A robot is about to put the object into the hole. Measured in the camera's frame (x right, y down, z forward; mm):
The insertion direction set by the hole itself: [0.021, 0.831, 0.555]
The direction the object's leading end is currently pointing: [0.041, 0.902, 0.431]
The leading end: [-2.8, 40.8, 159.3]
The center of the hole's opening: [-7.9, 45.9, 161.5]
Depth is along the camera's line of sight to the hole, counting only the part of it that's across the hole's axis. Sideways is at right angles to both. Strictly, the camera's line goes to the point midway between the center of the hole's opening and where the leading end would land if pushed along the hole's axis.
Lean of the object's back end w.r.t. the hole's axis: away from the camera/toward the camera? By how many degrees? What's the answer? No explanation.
8° away
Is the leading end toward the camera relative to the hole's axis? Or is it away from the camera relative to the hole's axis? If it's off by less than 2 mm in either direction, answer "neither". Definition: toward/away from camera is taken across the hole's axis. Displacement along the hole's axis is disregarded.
neither
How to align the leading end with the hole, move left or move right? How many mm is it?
5.2 mm left
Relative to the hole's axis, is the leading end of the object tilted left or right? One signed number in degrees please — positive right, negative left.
+1
